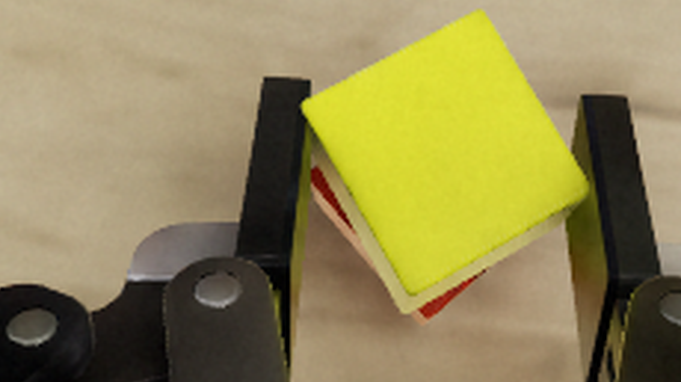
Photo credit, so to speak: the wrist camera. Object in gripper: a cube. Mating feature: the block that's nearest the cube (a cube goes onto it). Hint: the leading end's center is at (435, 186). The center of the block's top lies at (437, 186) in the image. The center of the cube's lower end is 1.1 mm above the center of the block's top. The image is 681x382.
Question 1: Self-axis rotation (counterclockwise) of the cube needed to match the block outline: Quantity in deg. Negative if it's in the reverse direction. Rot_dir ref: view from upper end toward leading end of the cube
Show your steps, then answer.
Across its leading end, its midline runs from (388, 105) to (484, 269)
Matched to the block, that would run from (374, 115) to (498, 259)
So it's rolled about 10° clockwise
Final answer: +10

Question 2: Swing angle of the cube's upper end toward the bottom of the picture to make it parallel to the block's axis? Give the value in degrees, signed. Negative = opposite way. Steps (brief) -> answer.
Leading end at (435, 186)
20 mm back along its center line: (443, 160)
If it were straight, that would be at (442, 166)
The difference has a component of 5.8 px toward the top of the picture
At about 7.01 px/mm, that's 5.8 / 7.01 = 0.8 mm
Its upper end leans asin(0.8 / 20) = 2° that way, so its leading end points toward the bottom of the picture
Final answer: +2

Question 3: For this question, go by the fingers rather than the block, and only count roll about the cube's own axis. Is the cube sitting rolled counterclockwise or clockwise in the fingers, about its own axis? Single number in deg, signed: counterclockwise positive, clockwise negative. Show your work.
Across its leading end, its midline runs from (388, 105) to (484, 269)
Square in the fingers, that would run from (439, 94) to (431, 283)
So it's rolled about 32° counterclockwise
Final answer: +32
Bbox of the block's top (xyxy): [303, 57, 569, 322]
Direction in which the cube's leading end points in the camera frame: [-0.10, 0.26, 0.96]
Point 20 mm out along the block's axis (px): (444, 166)
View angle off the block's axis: 9 degrees
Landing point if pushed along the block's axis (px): (435, 187)
